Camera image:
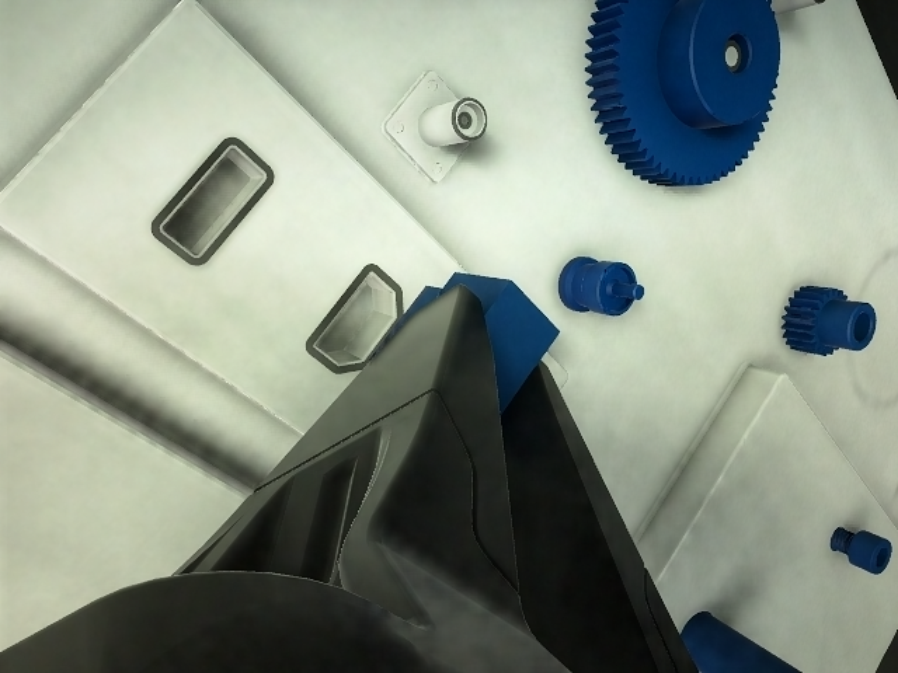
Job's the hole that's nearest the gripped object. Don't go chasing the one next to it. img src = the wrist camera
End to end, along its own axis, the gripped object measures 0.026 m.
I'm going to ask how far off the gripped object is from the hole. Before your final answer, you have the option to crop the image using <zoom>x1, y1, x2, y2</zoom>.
<zoom>300, 200, 550, 450</zoom>
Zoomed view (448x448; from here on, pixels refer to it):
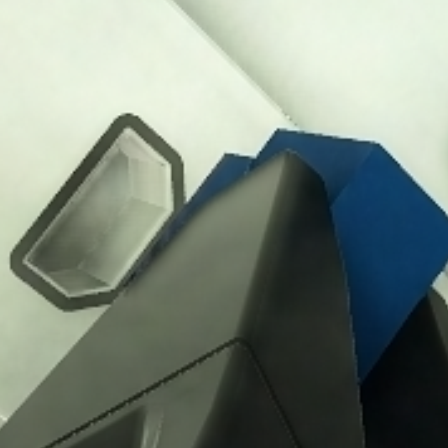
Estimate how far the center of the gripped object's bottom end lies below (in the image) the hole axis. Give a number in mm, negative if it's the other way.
-1.3
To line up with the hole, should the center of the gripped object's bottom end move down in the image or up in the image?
Down
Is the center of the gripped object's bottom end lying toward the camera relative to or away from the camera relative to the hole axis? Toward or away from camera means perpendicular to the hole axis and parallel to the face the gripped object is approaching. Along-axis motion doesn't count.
Toward
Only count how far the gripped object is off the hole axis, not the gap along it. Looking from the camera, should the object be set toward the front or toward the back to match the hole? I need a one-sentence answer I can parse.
It should be set toward the back.
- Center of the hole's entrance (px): (110, 221)
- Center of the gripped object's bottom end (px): (202, 243)
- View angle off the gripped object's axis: 27.7°
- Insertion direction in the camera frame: [-0.49, -0.16, 0.86]
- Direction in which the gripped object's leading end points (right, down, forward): [-0.49, -0.15, 0.86]
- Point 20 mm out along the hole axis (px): (184, 250)
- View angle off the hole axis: 23.7°
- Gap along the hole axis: 24.6 mm
